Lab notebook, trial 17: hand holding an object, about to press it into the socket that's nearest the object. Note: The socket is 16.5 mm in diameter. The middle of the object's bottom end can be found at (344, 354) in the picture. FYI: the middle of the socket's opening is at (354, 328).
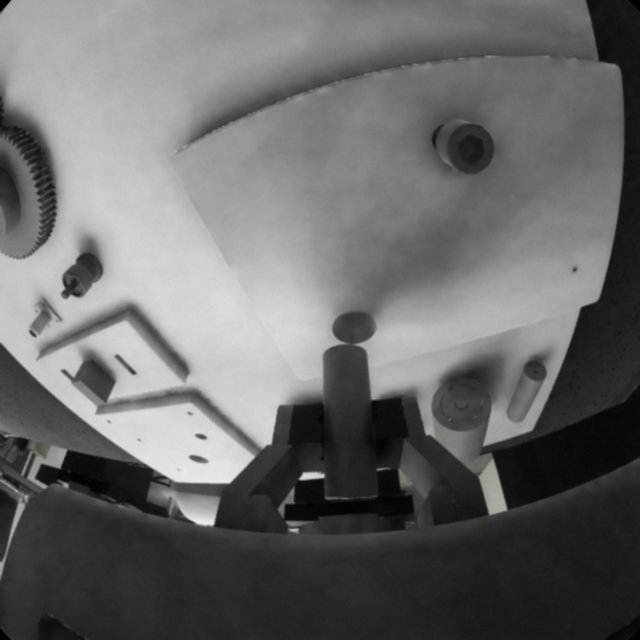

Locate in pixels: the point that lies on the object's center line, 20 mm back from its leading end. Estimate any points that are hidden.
(347, 408)

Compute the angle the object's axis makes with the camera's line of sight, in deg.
62

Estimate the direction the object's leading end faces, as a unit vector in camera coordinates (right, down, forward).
[-0.01, -0.83, 0.56]

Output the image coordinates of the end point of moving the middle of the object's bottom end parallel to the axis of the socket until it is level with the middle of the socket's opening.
(343, 332)

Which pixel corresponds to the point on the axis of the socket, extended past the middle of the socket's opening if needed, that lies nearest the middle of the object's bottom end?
(357, 349)

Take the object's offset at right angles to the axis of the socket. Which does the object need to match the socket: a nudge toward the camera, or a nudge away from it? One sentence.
It needs a nudge toward the camera.

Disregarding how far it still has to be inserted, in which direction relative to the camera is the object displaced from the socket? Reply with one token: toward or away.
away

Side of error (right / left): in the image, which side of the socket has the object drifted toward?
Left

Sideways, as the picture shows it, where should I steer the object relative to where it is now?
Further right

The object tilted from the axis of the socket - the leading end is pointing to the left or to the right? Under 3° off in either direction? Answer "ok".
ok

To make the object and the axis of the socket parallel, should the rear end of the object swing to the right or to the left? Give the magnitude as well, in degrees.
1° right

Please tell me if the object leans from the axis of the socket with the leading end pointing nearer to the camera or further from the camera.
Nearer

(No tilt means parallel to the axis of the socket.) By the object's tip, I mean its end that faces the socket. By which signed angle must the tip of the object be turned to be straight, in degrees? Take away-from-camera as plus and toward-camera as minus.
+14°

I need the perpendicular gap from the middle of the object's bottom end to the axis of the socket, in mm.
4.9
